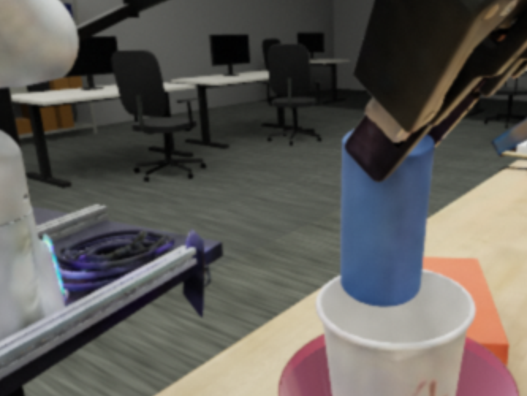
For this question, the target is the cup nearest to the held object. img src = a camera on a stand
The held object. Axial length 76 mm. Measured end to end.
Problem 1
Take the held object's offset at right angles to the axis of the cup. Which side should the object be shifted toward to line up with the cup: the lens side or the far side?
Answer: the lens side

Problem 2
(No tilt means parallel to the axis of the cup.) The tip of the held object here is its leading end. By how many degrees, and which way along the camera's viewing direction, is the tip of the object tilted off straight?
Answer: 11° away from the camera

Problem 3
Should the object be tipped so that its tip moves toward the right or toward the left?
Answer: Its tip should move toward the right.

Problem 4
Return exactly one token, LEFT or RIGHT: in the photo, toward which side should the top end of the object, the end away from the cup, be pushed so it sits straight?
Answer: LEFT

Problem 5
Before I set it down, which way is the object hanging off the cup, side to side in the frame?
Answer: Left

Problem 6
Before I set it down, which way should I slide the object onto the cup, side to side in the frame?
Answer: Right

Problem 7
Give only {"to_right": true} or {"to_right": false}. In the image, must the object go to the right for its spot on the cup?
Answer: {"to_right": true}
